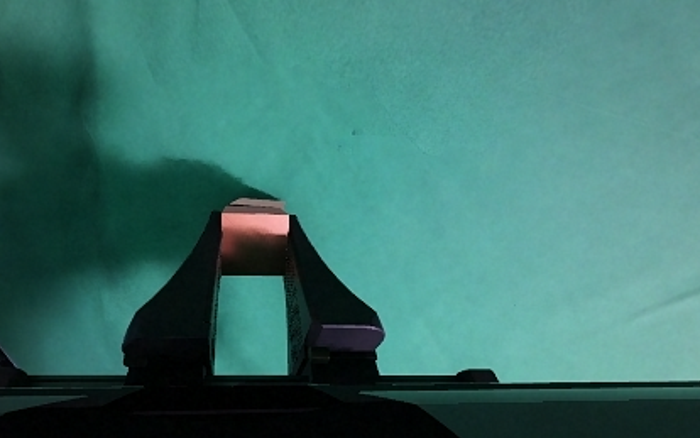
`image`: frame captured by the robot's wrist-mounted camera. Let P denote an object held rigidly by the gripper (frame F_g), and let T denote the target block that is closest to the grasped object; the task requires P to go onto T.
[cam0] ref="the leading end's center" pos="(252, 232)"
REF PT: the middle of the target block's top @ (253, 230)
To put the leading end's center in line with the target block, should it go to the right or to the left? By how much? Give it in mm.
0.1 mm left
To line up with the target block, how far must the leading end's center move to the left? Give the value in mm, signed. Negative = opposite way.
+0.1
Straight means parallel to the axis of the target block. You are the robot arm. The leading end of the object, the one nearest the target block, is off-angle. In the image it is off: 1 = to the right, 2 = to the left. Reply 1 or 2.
2
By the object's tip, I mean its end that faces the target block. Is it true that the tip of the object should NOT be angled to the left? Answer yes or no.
yes
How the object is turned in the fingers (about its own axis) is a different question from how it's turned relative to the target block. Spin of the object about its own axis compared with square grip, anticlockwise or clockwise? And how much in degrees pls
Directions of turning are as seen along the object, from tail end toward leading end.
1° anticlockwise
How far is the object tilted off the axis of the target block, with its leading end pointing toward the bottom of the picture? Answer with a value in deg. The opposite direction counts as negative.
+2
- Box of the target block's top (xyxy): [227, 203, 281, 257]
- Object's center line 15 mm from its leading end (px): (253, 238)
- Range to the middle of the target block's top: 15.6 cm
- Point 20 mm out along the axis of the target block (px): (246, 239)
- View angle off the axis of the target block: 17°
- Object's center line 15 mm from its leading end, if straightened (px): (246, 239)
